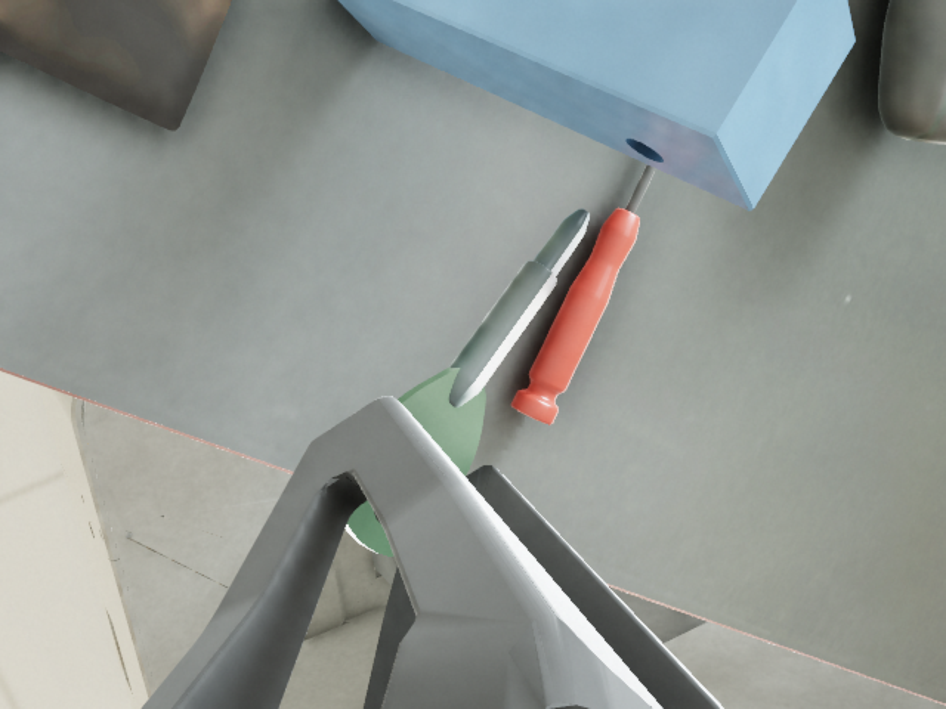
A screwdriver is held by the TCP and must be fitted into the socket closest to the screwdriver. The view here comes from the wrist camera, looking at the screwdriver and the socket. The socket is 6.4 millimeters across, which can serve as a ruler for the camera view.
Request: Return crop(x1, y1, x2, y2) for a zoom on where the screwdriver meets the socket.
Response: crop(470, 80, 770, 380)
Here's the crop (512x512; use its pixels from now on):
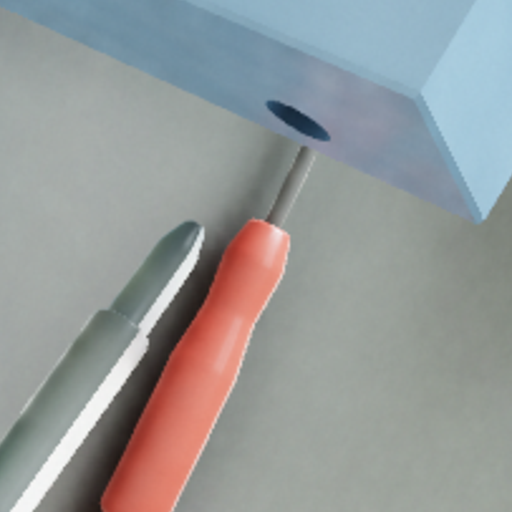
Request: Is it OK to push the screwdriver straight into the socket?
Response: No. Swing the screwdriver's rear end 4° right and 18° farther from the camera, pivoting on its leading end. Move the screwdriver 2.9 mm right and 6.5 mm closer to the camera. Then slide it straight in.
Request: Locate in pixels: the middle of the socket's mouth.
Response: (297,120)
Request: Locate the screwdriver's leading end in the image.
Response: (196,225)
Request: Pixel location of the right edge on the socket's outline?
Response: (330,140)
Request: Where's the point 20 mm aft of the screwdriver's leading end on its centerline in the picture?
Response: (74,392)
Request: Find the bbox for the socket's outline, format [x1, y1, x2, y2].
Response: [265, 100, 330, 141]
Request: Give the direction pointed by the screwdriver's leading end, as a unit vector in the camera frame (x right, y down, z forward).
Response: [0.56, -0.77, 0.31]
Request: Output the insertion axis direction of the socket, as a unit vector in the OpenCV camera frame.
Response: [0.52, -0.85, 0.00]
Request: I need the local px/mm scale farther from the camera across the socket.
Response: 2.7
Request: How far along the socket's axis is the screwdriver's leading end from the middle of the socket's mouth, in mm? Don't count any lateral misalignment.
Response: 11.3 mm
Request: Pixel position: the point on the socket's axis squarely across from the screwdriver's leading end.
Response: (230,231)
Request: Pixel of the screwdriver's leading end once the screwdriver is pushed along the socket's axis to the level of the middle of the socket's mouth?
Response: (261,118)
